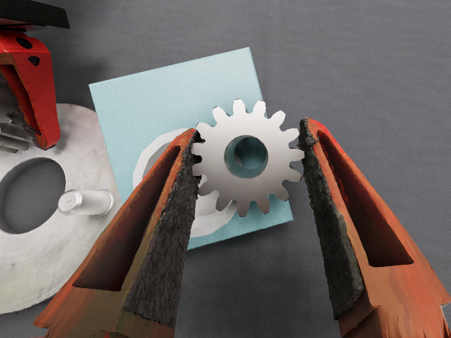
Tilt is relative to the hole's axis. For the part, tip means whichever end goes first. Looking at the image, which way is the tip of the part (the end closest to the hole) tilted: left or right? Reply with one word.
right
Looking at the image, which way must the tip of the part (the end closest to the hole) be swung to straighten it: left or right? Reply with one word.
left
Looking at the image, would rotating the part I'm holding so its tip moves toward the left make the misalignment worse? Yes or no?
No
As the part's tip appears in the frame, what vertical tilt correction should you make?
Tip tilted up
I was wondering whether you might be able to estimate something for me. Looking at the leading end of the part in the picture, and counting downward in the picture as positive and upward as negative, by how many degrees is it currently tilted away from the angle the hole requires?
+3°
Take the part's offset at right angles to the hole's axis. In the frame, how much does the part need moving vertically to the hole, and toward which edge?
15 mm, toward the bottom edge
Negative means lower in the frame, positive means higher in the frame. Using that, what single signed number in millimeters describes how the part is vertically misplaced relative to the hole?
+15 mm
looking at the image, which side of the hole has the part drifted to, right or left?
right
